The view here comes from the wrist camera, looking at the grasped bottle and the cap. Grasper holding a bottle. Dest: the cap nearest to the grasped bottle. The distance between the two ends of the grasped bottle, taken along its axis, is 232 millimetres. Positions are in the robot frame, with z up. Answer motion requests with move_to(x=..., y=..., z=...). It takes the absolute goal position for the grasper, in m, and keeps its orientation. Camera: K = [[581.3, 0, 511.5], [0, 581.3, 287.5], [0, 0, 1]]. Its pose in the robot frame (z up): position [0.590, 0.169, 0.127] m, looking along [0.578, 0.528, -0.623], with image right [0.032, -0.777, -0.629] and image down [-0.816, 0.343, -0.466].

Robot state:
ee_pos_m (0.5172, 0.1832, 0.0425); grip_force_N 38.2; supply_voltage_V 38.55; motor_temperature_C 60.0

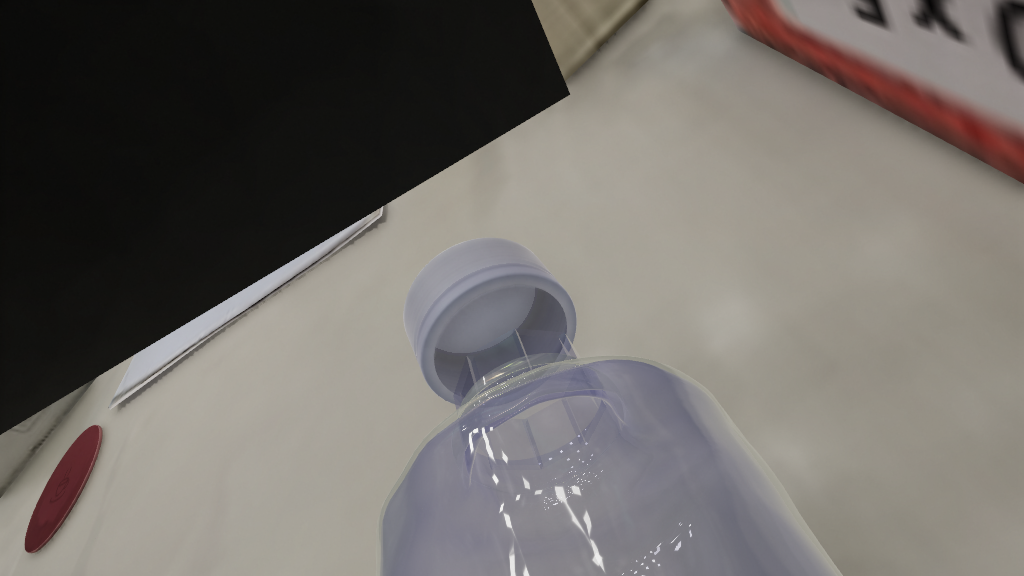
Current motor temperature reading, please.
60.0 C

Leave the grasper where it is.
move_to(x=0.5172, y=0.1832, z=0.0425)

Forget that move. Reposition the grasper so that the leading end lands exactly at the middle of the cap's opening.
move_to(x=0.5211, y=0.1823, z=0.0490)
